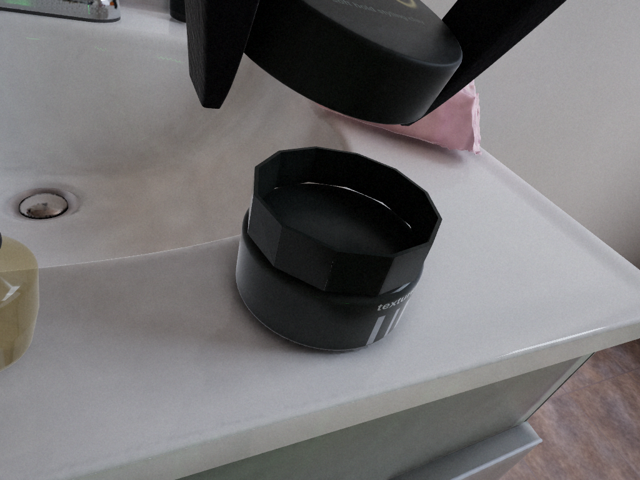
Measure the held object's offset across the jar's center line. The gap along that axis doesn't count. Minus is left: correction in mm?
18.2 mm
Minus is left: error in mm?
-18.2 mm
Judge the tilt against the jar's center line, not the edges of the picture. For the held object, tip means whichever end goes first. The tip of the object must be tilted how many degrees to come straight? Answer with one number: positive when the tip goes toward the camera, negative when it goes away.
+7°
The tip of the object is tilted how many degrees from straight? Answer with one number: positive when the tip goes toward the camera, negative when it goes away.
-7°
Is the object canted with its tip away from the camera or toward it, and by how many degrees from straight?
Tip away from the camera, 7°
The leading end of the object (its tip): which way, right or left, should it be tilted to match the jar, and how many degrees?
Right, 13°
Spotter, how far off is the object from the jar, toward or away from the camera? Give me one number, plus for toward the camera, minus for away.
-17.6 mm
